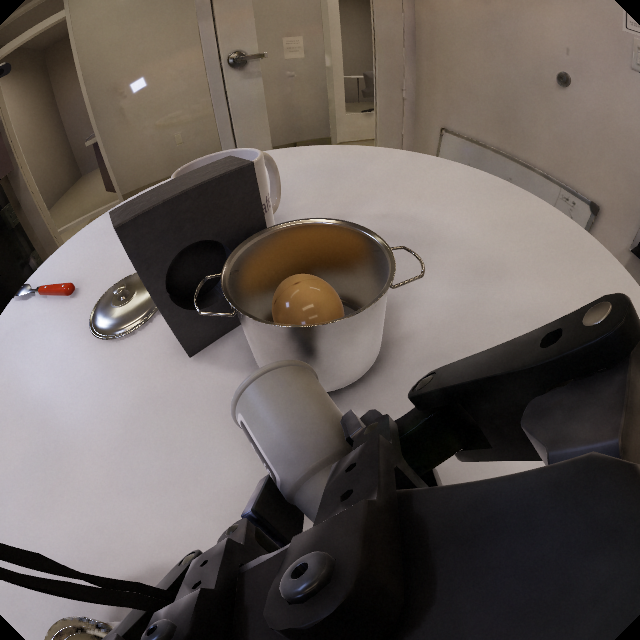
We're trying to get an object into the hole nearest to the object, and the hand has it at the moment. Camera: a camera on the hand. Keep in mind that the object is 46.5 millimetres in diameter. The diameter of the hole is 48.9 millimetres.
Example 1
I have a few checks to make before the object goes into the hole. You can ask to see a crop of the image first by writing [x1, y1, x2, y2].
[100, 210, 420, 530]
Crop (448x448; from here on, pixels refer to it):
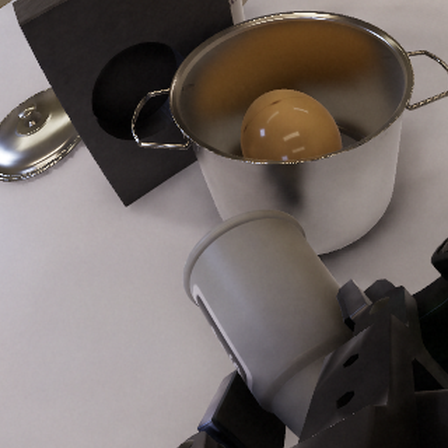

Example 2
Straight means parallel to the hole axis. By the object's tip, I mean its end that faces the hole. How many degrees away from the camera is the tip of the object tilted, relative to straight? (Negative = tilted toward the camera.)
10°

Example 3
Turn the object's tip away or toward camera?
toward
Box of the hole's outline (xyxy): [91, 42, 190, 140]
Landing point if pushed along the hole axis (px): (142, 134)
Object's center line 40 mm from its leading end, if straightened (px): (319, 343)

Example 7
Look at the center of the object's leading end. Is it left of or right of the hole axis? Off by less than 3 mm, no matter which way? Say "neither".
Left

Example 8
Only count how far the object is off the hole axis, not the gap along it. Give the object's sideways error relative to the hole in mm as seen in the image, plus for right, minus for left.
-12.1 mm
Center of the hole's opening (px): (142, 93)
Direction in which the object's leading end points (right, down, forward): [-0.52, -0.49, 0.70]

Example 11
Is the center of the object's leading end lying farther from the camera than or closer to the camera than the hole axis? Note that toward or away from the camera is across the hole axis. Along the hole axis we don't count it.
Farther

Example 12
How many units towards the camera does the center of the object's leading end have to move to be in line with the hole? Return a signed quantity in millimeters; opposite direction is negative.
18.3
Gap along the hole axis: 86.7 mm
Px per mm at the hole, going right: 2.2
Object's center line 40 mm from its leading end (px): (302, 347)
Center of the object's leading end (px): (243, 259)
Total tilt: 12°
